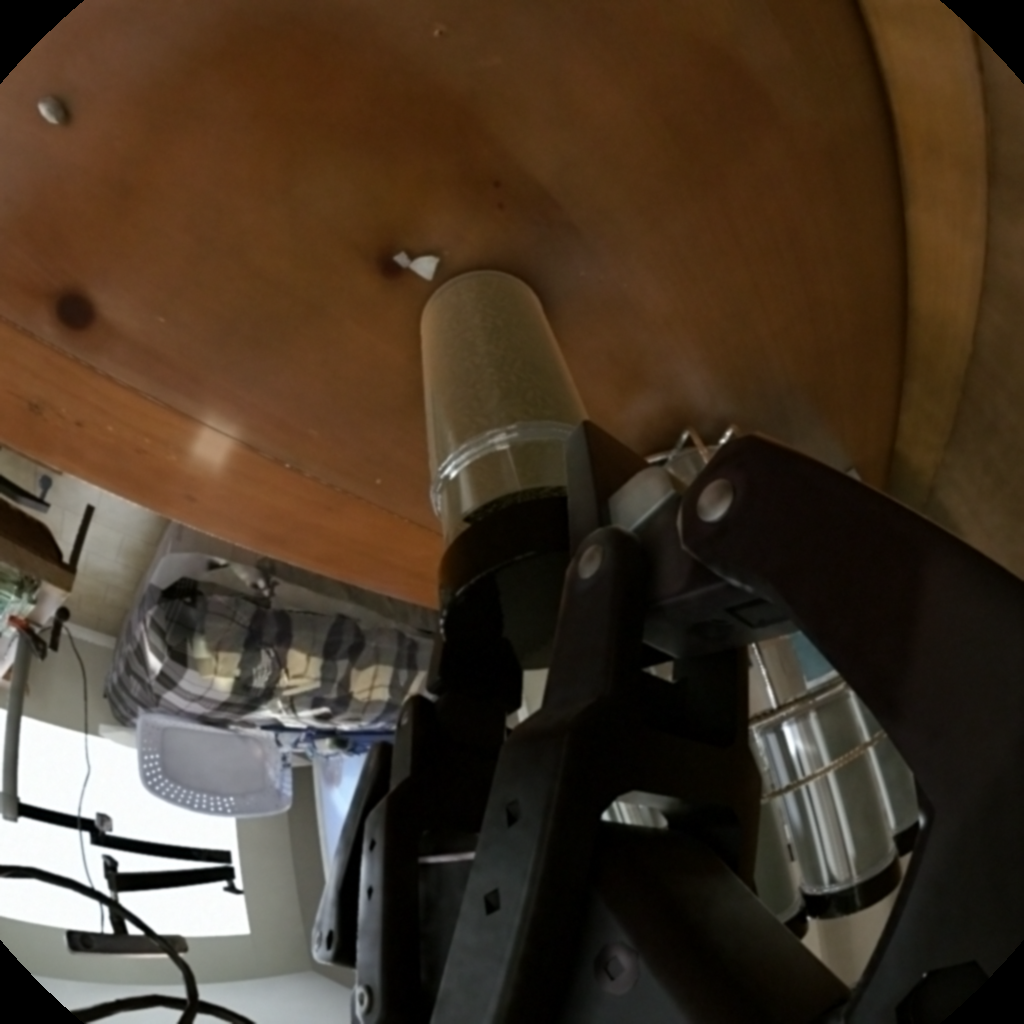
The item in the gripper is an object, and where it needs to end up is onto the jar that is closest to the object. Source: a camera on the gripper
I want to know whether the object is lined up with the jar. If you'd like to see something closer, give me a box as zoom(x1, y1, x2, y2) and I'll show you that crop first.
zoom(410, 400, 720, 710)
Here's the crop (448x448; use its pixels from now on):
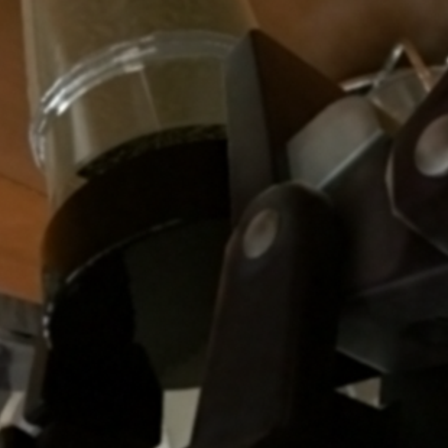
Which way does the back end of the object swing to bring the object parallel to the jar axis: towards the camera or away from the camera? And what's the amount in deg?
Away, 11.2°
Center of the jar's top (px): [177, 198]
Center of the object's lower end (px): [191, 249]
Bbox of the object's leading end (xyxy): [39, 136, 333, 329]
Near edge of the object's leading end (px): [166, 143]
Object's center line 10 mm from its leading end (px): [205, 305]
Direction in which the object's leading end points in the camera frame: [-0.15, -0.69, 0.70]
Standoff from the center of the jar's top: 9 mm
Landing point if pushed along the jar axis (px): [179, 197]
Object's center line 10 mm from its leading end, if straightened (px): [205, 311]
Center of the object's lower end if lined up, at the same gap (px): [189, 250]
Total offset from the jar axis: 0 mm
